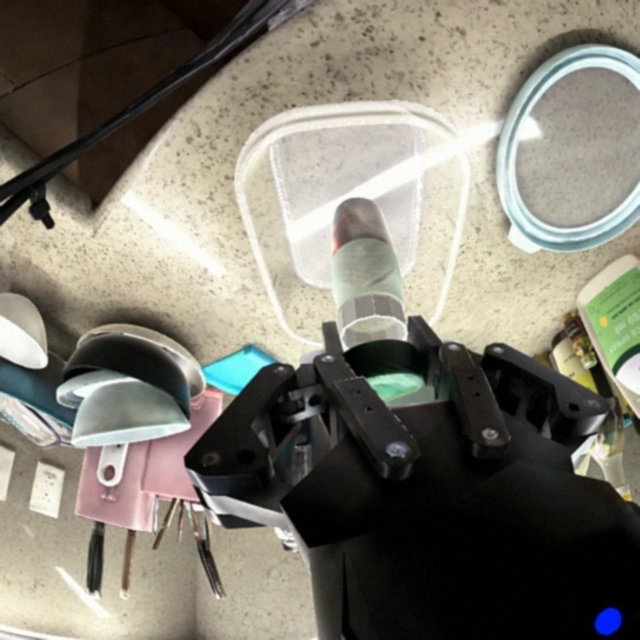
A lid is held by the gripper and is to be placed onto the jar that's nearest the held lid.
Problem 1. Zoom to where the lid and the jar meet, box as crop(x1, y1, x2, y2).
crop(300, 280, 450, 430)
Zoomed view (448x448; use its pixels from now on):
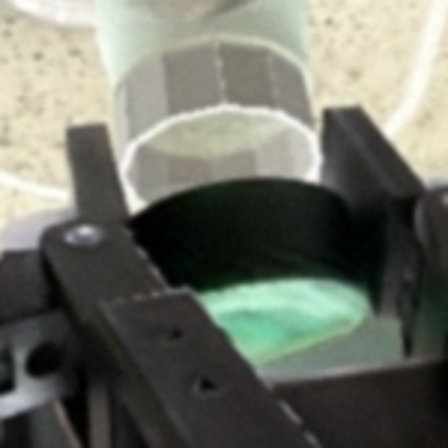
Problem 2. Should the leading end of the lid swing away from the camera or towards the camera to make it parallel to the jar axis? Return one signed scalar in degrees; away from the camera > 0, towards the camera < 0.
5
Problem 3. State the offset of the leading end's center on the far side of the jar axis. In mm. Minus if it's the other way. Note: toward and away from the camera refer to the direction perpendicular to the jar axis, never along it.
0
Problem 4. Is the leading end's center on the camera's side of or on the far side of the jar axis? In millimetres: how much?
0 mm
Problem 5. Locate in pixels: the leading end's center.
(230,236)
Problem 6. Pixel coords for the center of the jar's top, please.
(220,168)
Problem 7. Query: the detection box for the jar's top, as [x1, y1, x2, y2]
[119, 105, 321, 222]
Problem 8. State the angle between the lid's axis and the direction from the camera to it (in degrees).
65 degrees
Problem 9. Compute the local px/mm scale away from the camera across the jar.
3.2
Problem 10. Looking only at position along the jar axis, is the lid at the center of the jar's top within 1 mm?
No
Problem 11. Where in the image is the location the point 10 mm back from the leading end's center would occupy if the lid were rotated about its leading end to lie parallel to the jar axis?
(237,288)
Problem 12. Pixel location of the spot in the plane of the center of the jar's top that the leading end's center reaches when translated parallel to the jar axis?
(222,169)
